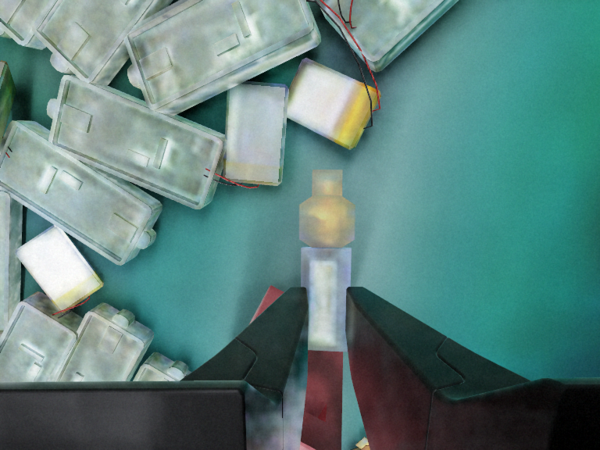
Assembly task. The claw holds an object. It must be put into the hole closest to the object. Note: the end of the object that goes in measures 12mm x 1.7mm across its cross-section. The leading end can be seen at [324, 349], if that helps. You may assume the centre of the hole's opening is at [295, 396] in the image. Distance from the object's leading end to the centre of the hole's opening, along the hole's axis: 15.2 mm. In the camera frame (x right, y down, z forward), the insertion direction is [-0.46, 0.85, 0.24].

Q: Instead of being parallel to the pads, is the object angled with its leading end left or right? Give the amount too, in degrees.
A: 0°

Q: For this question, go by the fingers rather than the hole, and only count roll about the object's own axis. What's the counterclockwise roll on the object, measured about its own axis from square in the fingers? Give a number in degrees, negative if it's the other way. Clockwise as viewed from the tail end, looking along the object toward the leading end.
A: -7

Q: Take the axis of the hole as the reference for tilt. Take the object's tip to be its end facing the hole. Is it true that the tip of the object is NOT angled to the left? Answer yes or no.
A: yes

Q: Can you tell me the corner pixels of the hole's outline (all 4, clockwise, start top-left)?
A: [267, 372], [326, 404], [325, 422], [262, 388]

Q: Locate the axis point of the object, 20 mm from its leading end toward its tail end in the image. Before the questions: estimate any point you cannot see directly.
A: [325, 270]

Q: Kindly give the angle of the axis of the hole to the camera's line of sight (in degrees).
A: 58

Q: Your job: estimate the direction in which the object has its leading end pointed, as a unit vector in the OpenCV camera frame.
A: [0.00, 0.99, 0.14]

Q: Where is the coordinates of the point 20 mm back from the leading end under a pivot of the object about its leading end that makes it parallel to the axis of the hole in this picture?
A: [365, 282]

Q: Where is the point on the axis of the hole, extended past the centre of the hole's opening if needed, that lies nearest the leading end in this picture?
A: [324, 349]

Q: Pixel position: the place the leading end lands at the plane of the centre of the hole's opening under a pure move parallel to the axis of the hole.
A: [296, 396]

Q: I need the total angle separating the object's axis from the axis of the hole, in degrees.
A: 28
